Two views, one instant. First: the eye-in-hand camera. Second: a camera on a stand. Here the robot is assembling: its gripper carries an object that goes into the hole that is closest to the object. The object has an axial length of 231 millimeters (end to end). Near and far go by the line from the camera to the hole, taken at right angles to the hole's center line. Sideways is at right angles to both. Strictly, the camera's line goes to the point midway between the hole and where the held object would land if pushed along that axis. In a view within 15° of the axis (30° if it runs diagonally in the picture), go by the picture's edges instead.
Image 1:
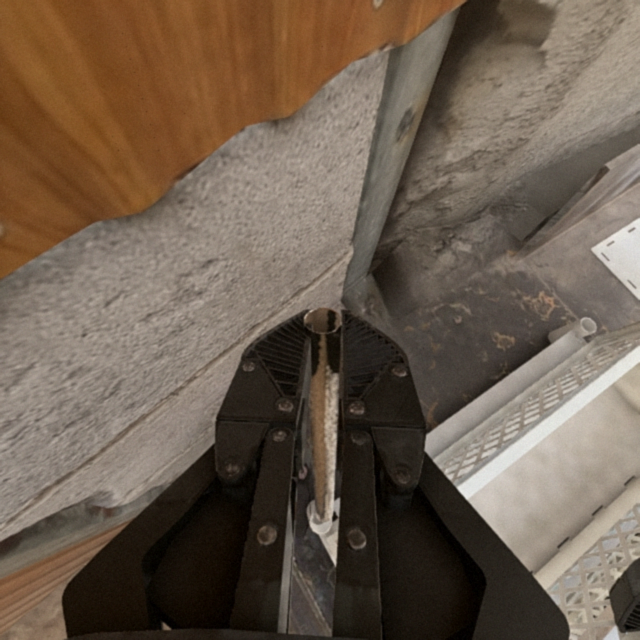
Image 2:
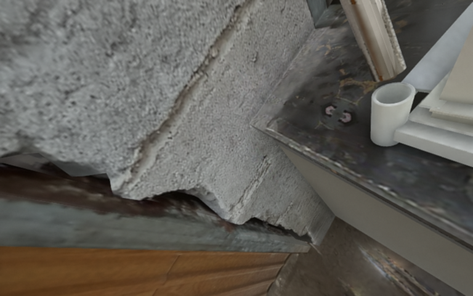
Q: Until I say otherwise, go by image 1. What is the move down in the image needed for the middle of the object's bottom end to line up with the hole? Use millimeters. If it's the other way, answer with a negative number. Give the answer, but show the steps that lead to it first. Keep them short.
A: Leading end at (324, 512), hole at (320, 521)
Gap along the axis ≈ 9.2 mm
Pushed straight in, it lands at (323, 510)
Its miss has a component of 10.8 px up in the image
Scale that way ≈ 1.27 px/mm
Offset = 10.8 / 1.27 = 8.5 mm
Answer: 8.5
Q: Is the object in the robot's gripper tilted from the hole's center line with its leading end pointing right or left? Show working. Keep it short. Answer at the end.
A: Leading end at (324, 512)
50 mm back along its center line: (324, 490)
If it were straight, that would be at (330, 524)
The difference has a component of 5.7 px left
At about 1.31 px/mm, that's 5.7 / 1.31 = 4.4 mm
Its tail end leans asin(4.4 / 50) = 5° that way, so its leading end points right
Answer: right
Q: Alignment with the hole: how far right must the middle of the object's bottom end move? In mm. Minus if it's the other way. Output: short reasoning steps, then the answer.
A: Leading end at (324, 512), hole at (320, 521)
Gap along the axis ≈ 9.2 mm
Pushed straight in, it lands at (323, 510)
Its miss has a component of 2.4 px right
Scale that way ≈ 1.1 px/mm
Offset = 2.4 / 1.1 = 2.2 mm
Answer: -2.2
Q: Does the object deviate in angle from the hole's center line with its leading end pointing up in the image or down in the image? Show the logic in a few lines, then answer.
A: Leading end at (324, 512)
50 mm back along its center line: (324, 490)
If it were straight, that would be at (330, 524)
The difference has a component of 33.2 px up in the image
At about 1.49 px/mm, that's 33.2 / 1.49 = 22.3 mm
Its tail end leans asin(22.3 / 50) = 26° that way, so its leading end points down in the image
Answer: down
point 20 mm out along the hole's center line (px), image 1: (322, 526)
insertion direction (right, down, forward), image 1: [-0.09, 0.35, 0.93]
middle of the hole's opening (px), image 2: (392, 93)
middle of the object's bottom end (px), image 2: (388, 73)
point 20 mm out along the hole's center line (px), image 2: (396, 68)
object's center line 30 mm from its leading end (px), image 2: (371, 29)
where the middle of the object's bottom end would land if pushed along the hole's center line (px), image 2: (387, 84)
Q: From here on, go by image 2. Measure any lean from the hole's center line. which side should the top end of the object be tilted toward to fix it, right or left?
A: right
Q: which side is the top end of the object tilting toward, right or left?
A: left
